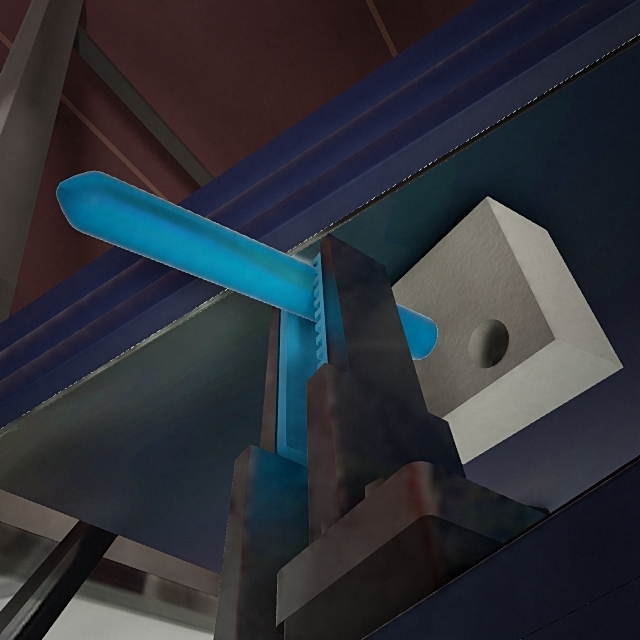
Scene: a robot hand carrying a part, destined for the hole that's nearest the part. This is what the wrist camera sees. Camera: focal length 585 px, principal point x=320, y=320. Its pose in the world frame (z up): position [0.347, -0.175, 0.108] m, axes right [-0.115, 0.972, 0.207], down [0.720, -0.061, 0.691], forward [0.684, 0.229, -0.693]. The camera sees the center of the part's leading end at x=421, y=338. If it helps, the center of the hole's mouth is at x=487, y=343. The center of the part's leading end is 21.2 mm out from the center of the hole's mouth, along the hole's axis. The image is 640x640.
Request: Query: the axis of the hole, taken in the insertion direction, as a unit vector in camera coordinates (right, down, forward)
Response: [0.81, 0.27, 0.52]
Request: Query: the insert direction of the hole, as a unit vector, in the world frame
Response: [0.46, 0.89, 0.00]
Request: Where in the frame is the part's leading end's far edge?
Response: x=408, y=333
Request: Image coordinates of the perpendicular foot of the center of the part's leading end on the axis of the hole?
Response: x=434, y=323
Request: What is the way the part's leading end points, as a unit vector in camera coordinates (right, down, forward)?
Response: [0.79, 0.31, 0.53]
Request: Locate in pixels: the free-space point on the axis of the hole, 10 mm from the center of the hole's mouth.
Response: x=463, y=334
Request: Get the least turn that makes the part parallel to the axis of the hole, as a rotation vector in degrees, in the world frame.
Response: [0, 0, 2]
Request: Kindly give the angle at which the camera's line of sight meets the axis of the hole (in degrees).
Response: 43.2°
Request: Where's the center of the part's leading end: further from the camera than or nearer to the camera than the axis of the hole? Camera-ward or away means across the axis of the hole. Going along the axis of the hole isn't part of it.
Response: Further
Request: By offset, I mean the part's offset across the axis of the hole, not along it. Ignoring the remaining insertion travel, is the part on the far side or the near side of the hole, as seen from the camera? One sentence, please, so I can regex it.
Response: It is on the far side.
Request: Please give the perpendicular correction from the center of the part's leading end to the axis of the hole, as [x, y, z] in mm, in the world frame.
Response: [-5.1, 2.6, -0.5]
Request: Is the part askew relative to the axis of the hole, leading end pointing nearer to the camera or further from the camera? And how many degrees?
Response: Further, 0.9°
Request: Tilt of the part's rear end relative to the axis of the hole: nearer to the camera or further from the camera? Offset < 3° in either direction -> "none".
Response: none
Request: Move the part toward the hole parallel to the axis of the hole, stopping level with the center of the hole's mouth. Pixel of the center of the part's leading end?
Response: x=474, y=357
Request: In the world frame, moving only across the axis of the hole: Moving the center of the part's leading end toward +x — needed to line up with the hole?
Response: No
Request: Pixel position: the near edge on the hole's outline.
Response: x=506, y=350
